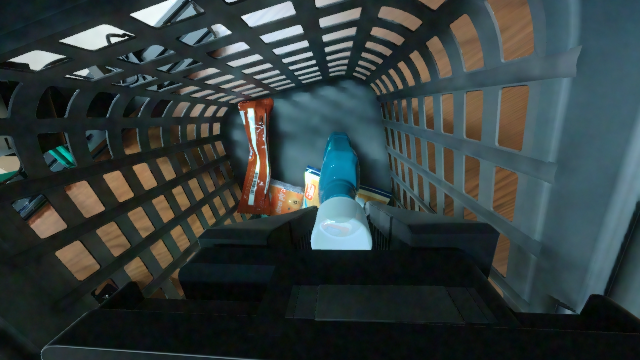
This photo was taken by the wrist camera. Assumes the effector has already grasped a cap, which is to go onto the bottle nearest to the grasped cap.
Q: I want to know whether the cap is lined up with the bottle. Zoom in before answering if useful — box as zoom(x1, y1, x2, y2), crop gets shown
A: zoom(280, 150, 390, 260)
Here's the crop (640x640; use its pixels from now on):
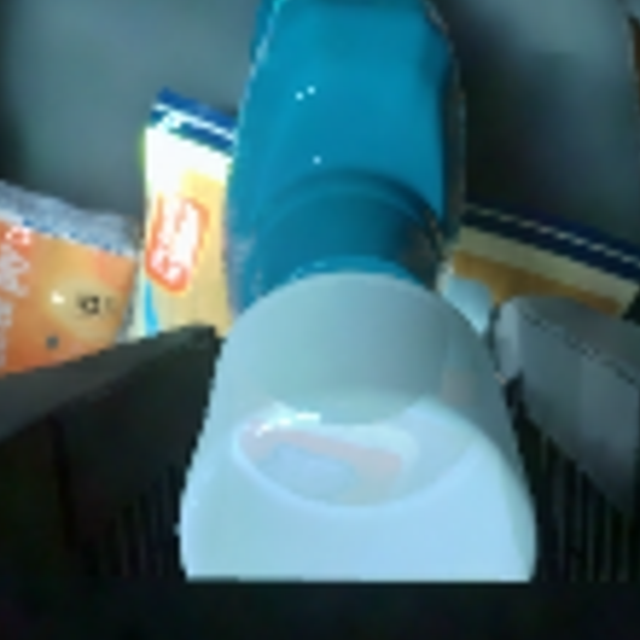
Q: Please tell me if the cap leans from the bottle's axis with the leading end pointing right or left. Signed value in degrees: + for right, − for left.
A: +0.9
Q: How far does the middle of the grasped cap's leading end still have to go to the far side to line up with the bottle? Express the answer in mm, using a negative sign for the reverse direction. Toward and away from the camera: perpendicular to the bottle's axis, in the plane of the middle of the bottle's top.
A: +5
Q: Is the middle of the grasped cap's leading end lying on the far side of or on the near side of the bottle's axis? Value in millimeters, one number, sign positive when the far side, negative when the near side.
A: -5
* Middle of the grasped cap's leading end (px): (352, 398)
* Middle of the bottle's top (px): (349, 347)
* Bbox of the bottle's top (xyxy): [252, 259, 447, 429]
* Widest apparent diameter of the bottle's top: 195 px
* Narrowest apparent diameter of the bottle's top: 169 px
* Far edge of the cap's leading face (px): (358, 517)
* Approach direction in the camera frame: [0.07, -0.37, 0.93]
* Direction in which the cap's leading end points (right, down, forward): [0.08, -0.37, 0.93]
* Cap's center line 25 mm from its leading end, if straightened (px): (360, 543)
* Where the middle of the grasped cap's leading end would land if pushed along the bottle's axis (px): (347, 312)
